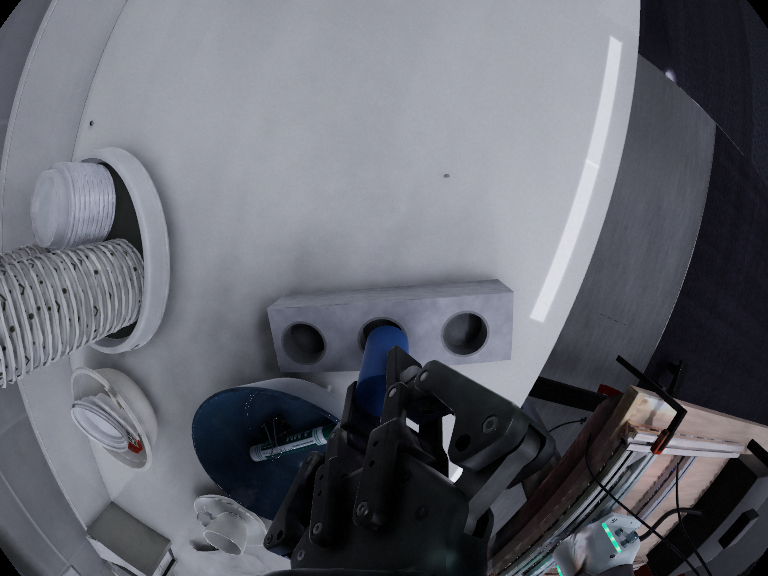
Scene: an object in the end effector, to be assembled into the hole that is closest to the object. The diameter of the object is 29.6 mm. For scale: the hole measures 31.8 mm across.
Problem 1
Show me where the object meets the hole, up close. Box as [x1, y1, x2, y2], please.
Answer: [320, 290, 450, 420]
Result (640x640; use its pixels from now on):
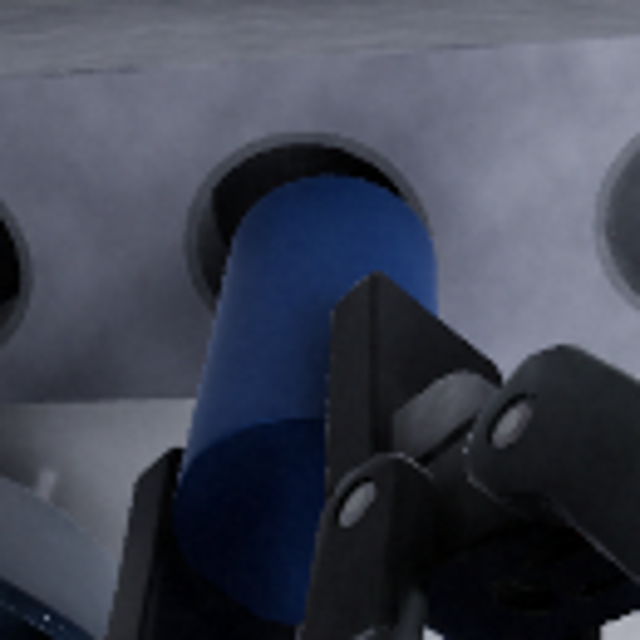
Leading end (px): [332, 267]
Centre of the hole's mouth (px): [307, 248]
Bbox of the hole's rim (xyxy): [197, 143, 418, 347]
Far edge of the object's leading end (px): [318, 353]
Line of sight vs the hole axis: 24°
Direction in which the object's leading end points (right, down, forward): [0.06, -0.32, 0.95]
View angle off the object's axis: 29°
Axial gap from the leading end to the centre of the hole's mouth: 0.001 m
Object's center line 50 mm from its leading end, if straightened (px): [308, 443]
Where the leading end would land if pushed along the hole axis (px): [333, 263]
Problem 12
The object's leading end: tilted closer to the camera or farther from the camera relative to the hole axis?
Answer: Closer
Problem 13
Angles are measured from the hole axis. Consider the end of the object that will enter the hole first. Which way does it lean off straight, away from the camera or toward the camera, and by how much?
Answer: Toward the camera, 5°
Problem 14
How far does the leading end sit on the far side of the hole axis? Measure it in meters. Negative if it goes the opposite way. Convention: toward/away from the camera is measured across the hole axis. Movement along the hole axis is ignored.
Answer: 0.002
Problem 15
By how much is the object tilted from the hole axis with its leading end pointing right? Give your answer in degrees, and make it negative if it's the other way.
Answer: -1
